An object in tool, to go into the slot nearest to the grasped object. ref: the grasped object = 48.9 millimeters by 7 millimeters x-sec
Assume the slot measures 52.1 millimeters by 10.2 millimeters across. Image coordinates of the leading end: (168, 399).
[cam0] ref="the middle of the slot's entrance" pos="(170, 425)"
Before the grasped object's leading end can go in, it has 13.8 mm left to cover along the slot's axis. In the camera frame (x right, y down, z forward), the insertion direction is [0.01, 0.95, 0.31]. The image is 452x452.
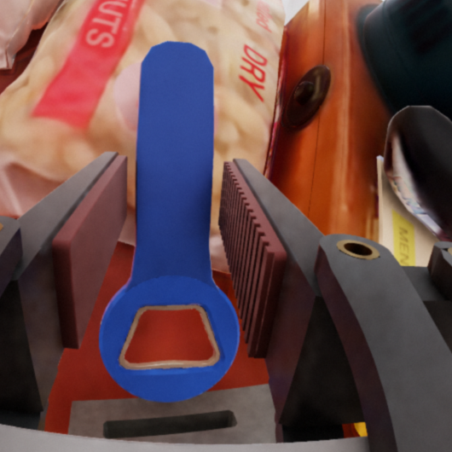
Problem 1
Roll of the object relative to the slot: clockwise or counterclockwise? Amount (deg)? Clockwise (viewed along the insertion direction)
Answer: 1 degree counterclockwise
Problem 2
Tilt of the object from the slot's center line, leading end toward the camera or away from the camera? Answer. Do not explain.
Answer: toward
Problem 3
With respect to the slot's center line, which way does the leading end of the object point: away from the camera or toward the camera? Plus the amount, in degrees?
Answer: 10 degrees toward
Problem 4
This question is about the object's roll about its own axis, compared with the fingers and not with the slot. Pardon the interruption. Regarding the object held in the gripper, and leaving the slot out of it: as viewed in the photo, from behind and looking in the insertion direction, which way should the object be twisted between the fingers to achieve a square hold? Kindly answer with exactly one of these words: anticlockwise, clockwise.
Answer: clockwise
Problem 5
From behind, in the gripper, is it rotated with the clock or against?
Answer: against
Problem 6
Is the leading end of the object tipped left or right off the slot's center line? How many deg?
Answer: 2 degrees left
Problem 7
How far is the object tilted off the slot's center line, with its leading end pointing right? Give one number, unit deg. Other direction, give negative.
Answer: -2
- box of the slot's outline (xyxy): [102, 409, 238, 438]
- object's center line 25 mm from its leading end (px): (170, 337)
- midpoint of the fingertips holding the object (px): (173, 191)
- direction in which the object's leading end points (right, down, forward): [-0.03, 0.99, 0.14]
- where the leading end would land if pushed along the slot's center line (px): (169, 425)
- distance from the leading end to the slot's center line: 0.0003 m
